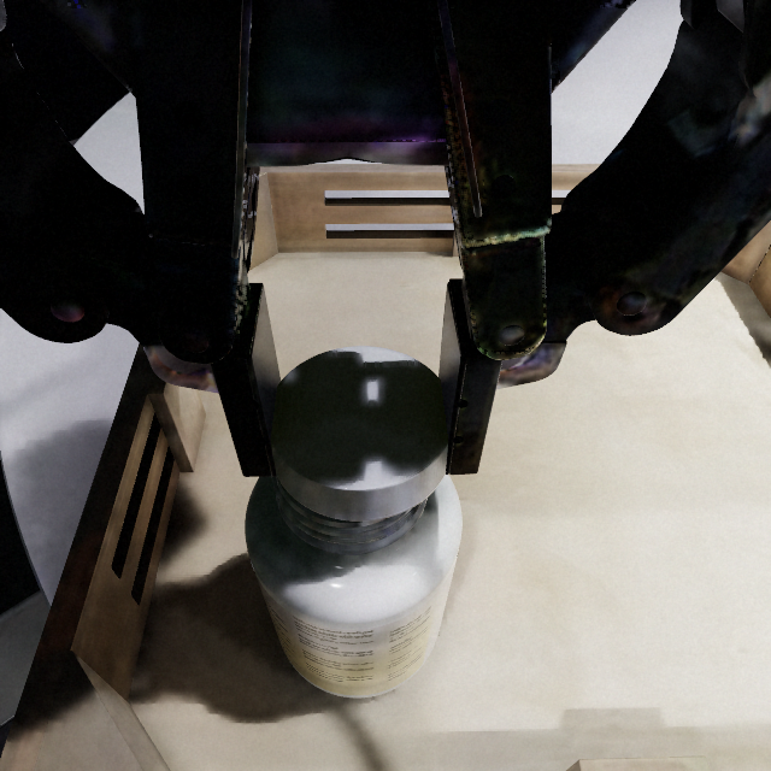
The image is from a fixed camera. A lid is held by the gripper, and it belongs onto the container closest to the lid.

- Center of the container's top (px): (351,456)
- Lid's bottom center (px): (361,442)
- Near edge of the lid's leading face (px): (365,522)
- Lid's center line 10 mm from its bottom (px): (360,413)
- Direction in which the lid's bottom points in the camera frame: [-0.01, 0.67, 0.74]
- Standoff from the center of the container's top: 5 mm
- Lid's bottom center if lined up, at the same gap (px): (351,444)
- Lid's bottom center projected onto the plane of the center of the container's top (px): (362,454)
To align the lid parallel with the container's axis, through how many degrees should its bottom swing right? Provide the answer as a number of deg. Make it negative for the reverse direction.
0
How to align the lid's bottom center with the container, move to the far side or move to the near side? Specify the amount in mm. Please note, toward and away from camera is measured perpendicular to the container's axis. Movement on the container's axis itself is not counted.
0 mm
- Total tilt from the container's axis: 1°
